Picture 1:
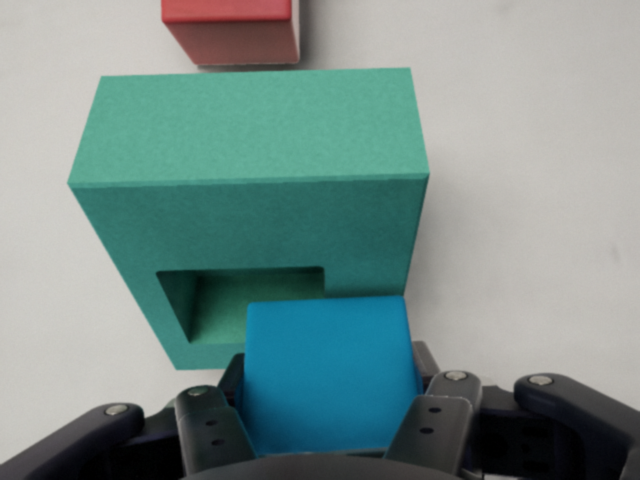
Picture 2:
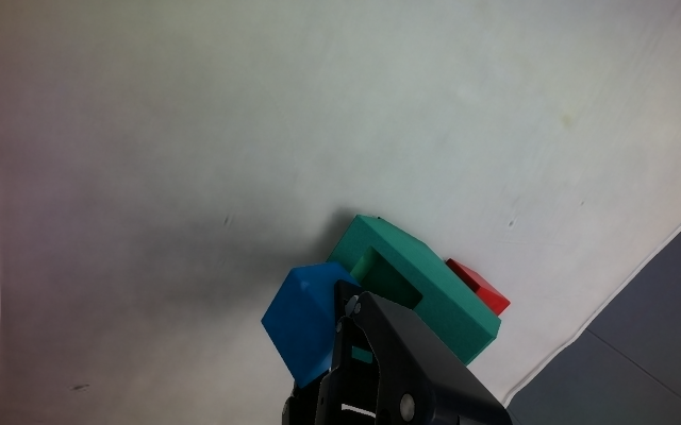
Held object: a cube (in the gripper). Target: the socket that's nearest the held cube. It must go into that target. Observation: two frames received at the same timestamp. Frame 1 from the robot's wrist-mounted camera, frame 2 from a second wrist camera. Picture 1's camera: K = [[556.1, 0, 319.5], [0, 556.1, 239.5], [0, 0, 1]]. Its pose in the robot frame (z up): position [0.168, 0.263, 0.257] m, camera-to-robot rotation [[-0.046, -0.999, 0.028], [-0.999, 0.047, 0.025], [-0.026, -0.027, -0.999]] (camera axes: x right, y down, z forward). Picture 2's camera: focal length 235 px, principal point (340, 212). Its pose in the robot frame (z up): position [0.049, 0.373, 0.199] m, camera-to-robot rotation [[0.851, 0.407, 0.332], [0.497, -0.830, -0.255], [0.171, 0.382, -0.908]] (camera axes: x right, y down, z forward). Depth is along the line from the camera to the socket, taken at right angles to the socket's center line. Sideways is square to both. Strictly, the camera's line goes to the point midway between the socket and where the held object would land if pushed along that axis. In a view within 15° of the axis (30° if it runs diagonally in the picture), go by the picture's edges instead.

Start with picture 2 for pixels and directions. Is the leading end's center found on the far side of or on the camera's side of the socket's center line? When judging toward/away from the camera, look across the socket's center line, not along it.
far side

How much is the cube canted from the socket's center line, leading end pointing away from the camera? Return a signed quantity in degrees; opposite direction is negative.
1

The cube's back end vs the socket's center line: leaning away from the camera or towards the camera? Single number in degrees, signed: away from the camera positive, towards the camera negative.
-1
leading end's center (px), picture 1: (327, 335)
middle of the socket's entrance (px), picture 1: (249, 309)
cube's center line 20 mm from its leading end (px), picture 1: (330, 389)
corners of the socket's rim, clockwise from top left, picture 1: (154, 270), (324, 266), (325, 340), (189, 344)
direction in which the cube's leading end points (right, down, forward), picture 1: [-0.04, -0.78, 0.63]
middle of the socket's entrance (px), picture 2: (374, 294)
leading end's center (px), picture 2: (342, 306)
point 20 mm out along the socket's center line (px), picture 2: (359, 298)
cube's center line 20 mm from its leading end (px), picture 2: (325, 313)
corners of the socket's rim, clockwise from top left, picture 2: (370, 244), (424, 296), (379, 348), (336, 292)
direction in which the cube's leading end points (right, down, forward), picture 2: [0.58, 0.08, 0.81]
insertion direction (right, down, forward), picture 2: [0.61, 0.13, 0.78]
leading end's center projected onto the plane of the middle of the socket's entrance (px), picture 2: (345, 305)
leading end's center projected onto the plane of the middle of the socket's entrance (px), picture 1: (326, 324)

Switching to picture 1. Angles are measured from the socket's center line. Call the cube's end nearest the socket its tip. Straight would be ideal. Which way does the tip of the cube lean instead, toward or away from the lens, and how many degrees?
Away from the lens, 4°

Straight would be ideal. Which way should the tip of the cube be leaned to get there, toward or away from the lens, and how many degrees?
Toward the lens, 4°
